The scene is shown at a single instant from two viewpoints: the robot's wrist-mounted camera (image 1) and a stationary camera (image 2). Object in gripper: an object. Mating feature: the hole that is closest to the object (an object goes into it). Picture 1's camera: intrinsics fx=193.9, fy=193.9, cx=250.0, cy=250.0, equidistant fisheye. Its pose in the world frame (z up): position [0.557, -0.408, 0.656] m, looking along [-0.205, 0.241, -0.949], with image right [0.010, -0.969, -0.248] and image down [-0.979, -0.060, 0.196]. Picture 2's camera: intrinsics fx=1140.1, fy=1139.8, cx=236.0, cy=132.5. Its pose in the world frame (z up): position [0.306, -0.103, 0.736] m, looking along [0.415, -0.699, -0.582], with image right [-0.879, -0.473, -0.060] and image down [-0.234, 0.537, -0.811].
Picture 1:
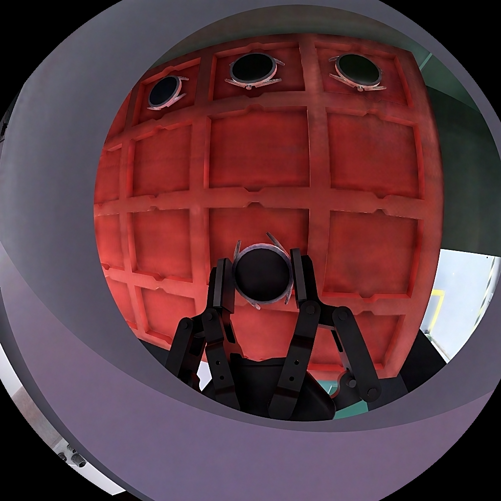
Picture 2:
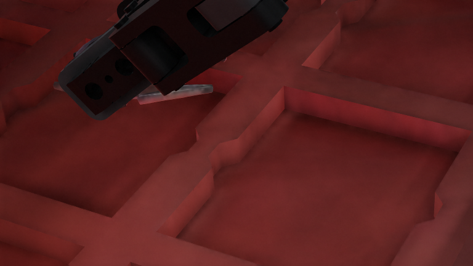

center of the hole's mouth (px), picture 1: (253, 250)
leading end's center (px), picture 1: (263, 272)
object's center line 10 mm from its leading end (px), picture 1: (261, 275)
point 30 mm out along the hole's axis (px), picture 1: (242, 259)
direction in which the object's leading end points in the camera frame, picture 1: [0.20, -0.14, 0.97]
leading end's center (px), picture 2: (141, 77)
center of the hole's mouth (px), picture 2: (96, 117)
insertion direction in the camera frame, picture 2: [0.06, 0.81, 0.58]
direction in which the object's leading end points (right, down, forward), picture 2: [0.09, 0.85, 0.52]
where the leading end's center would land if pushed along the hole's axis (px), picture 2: (145, 108)
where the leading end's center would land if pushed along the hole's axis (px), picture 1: (266, 267)

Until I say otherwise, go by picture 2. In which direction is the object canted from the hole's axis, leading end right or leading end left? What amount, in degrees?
right, 1 deg

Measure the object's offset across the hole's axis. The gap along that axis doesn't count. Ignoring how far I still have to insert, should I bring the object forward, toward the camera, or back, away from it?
I should bring it forward.

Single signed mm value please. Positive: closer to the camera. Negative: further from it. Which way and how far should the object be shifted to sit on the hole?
1.2

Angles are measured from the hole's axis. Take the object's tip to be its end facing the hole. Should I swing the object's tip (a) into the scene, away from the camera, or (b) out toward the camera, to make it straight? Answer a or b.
a

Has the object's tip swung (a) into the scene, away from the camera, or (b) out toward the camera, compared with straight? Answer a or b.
b

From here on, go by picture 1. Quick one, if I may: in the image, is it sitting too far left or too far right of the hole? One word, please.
right

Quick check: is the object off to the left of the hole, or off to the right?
It's off to the right.

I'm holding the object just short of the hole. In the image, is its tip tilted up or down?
Down

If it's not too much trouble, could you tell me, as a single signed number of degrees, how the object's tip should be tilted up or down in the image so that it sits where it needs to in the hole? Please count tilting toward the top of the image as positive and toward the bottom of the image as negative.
+3°
